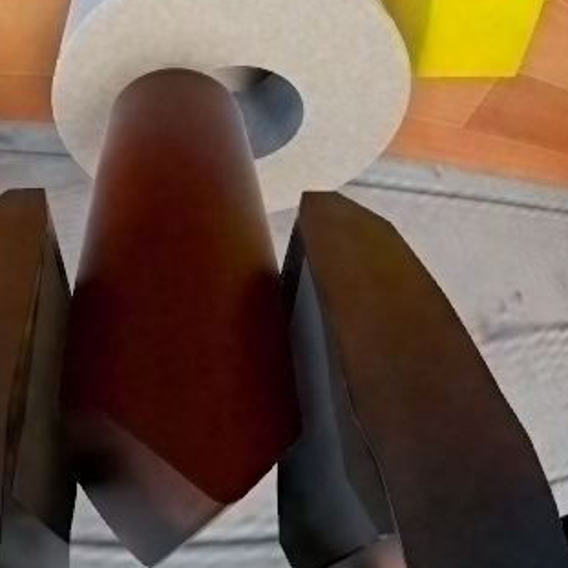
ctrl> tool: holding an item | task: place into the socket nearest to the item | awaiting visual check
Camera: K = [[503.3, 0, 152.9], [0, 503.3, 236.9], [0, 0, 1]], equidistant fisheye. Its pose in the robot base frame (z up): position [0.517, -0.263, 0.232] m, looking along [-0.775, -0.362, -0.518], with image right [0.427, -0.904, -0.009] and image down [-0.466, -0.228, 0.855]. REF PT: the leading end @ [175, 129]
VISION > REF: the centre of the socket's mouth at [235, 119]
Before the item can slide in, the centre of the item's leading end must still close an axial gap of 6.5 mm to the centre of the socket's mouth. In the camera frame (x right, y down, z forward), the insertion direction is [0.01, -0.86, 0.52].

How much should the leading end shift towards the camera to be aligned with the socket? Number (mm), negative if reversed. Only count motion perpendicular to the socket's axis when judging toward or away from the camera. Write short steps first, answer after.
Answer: Leading end at [175, 129], socket at [235, 119]
Gap along the axis ≈ 6.5 mm
Pushed straight in, it lands at [174, 106]
Its miss has a component of 17.2 px nearer to the camera
Scale that way ≈ 3.39 px/mm
Offset = 17.2 / 3.39 = 5.1 mm
=> -5.1
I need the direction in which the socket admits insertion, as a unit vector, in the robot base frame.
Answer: [0.00, 0.00, -1.00]
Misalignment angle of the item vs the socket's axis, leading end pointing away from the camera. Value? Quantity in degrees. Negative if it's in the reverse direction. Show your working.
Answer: If it were straight, the item would be seen about 46° from end-on
It's seen about 30° from end-on
Its rear end leans 46 - 30 = 16° nearer to the camera, so its leading end points further from the camera
=> +16
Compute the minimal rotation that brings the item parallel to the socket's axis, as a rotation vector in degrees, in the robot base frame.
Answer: [8, -15, 0]
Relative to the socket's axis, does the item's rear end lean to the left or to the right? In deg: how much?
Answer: Right, 1°
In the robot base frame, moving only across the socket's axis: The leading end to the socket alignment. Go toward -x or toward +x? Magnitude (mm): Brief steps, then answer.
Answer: Move to the right ≈ 12.5 mm, along [0.55, -0.84, 0.00]
Move further from the camera ≈ 5.1 mm, along [-0.84, -0.55, 0.00]
x: 12.5 × 0.55 + 5.1 × -0.84 = 2.6 mm
=> +x, 2.6 mm
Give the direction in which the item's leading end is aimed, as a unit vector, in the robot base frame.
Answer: [-0.26, -0.14, -0.96]
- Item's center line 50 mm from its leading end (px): [178, 337]
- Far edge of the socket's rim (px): [236, 162]
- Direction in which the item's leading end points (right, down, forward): [0.02, -0.67, 0.74]
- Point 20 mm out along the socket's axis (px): [245, 195]
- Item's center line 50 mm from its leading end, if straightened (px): [179, 384]
